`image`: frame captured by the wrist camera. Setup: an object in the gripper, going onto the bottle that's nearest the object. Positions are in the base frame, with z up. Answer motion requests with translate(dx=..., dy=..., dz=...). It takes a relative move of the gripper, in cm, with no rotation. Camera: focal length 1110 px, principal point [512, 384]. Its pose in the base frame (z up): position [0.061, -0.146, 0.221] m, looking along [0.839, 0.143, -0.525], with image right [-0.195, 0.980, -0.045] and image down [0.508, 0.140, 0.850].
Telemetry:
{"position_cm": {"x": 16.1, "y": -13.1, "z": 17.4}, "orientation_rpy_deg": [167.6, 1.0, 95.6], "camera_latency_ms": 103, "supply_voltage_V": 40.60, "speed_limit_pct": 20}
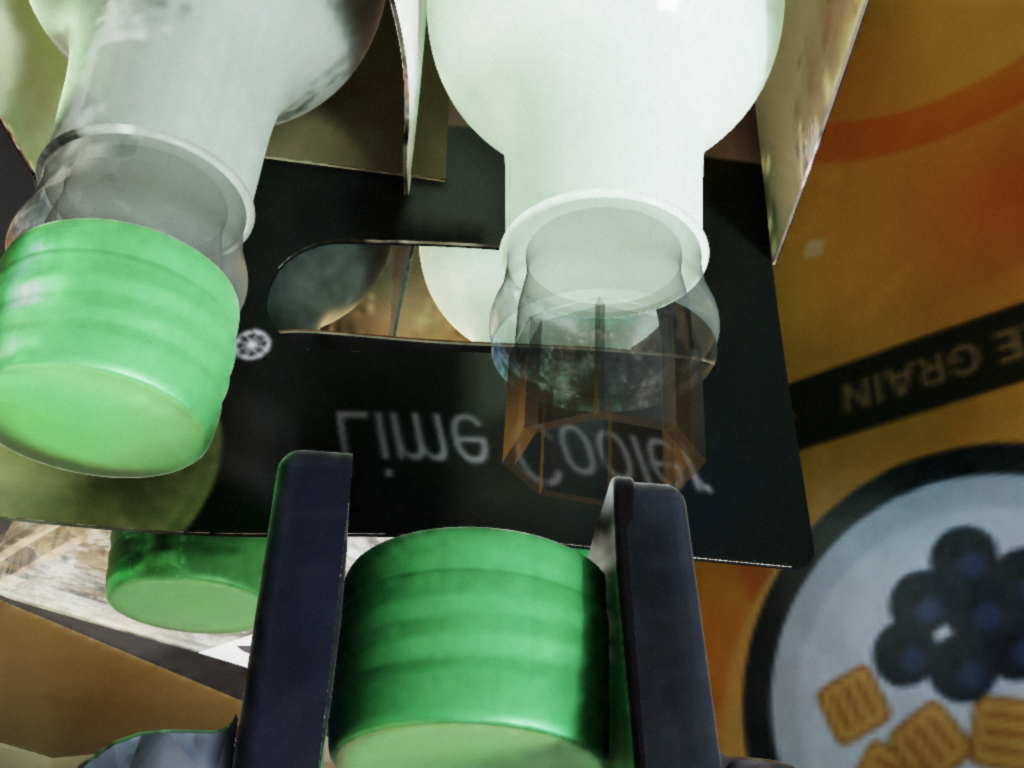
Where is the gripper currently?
{"x": 16.1, "y": -13.1, "z": 17.4}
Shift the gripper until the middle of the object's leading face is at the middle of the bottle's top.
translate(dx=0.0, dy=1.2, dz=-1.5)
